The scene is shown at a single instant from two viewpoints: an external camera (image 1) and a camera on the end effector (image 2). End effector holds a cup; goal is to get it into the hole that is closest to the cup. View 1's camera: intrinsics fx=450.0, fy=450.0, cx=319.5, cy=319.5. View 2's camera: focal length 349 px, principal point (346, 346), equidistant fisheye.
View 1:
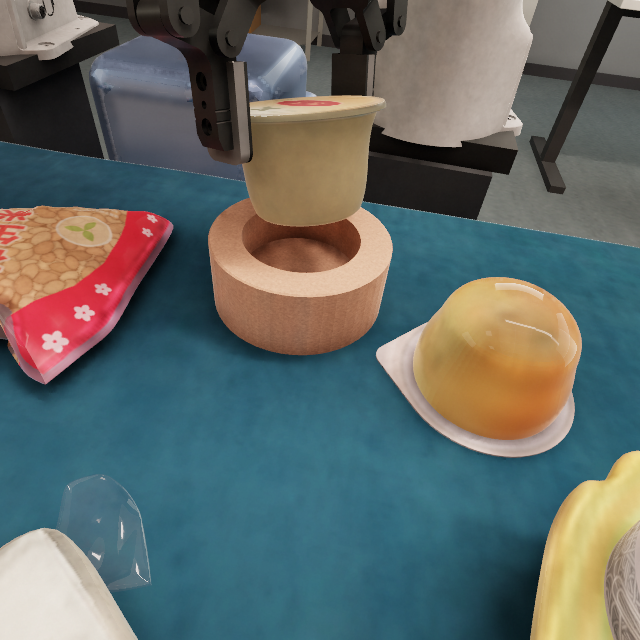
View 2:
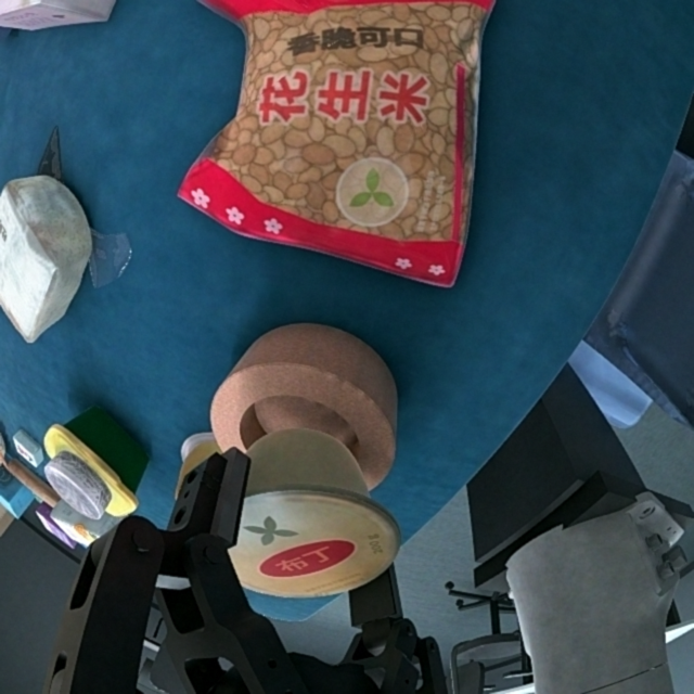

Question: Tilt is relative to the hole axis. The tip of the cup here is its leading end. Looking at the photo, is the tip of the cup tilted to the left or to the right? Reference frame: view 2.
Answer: To the left.

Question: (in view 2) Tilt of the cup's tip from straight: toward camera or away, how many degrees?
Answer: Away, 9°

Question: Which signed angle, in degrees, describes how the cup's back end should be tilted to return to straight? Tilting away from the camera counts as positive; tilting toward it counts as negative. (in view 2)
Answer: +9°

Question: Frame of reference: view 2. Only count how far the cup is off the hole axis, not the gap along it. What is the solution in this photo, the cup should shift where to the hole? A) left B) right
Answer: A

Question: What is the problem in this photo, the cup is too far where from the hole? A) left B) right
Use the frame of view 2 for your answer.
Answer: B

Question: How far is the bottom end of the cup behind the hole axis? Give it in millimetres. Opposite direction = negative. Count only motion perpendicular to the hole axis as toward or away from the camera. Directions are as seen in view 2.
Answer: 2.2

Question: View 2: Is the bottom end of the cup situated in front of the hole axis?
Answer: no
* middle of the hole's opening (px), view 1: (301, 235)
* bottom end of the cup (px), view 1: (308, 210)
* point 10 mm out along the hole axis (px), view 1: (302, 219)
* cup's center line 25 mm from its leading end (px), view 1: (305, 160)
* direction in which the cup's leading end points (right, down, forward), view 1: [0.05, 0.86, 0.51]
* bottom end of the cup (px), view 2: (298, 469)
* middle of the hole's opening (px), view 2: (297, 445)
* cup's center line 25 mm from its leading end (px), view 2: (299, 508)
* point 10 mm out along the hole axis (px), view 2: (292, 459)
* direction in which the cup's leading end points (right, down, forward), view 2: [-0.12, -0.40, 0.91]
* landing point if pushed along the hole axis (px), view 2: (304, 451)
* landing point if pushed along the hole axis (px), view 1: (307, 231)
